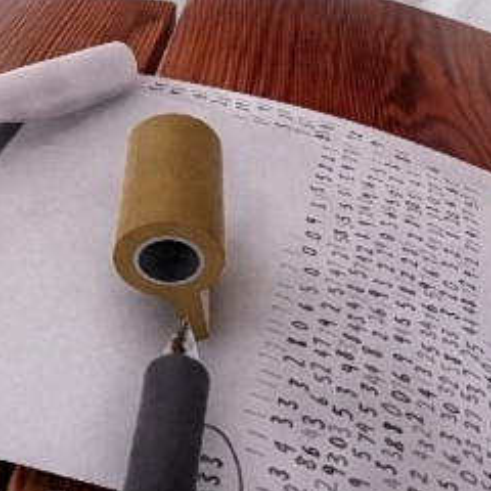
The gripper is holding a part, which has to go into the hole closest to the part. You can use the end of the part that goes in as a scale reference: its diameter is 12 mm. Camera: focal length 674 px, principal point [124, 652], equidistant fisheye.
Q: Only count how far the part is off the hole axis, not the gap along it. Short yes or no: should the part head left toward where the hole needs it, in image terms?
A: Yes
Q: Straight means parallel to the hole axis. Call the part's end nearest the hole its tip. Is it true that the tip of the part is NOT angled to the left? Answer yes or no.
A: yes
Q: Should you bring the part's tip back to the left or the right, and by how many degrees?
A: The left, 5°
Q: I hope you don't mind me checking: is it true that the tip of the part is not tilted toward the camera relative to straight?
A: Yes
